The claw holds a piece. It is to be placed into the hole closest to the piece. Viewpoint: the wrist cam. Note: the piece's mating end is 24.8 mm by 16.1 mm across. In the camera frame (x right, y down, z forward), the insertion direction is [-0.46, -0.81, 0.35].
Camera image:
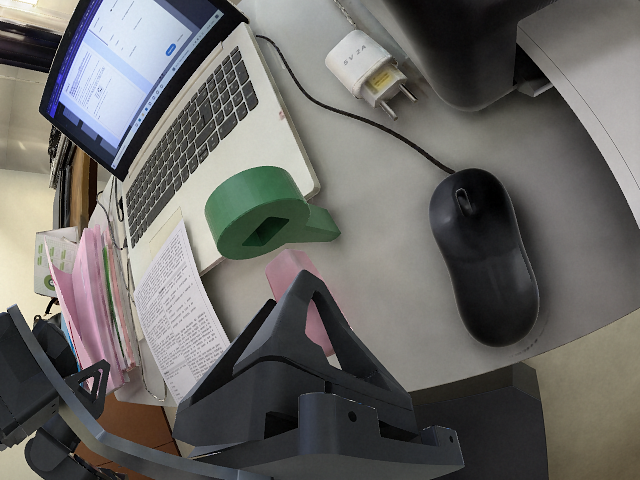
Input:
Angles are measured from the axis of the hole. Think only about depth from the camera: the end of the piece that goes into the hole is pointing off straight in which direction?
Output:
Away from the camera
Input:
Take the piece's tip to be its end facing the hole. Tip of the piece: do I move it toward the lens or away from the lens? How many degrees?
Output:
Toward the lens, 5°
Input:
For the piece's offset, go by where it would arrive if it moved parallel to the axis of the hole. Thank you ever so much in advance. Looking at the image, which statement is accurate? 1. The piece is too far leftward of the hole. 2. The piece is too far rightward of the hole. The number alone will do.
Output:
2
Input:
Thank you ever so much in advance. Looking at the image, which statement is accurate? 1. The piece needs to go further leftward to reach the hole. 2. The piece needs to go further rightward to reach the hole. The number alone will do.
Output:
1
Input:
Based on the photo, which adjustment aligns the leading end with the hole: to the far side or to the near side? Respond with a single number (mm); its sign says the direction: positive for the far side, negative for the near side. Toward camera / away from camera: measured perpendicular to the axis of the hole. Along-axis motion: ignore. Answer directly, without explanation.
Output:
-6
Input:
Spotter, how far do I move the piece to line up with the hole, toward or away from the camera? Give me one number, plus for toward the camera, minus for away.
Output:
+6 mm
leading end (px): x=282, y=258
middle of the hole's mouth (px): x=265, y=232
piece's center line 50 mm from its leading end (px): x=324, y=335
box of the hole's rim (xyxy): [240, 216, 291, 246]
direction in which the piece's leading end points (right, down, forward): [-0.46, -0.78, 0.42]
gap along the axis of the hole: 17 mm
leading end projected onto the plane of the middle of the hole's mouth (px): x=271, y=234
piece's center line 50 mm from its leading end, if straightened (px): x=323, y=336
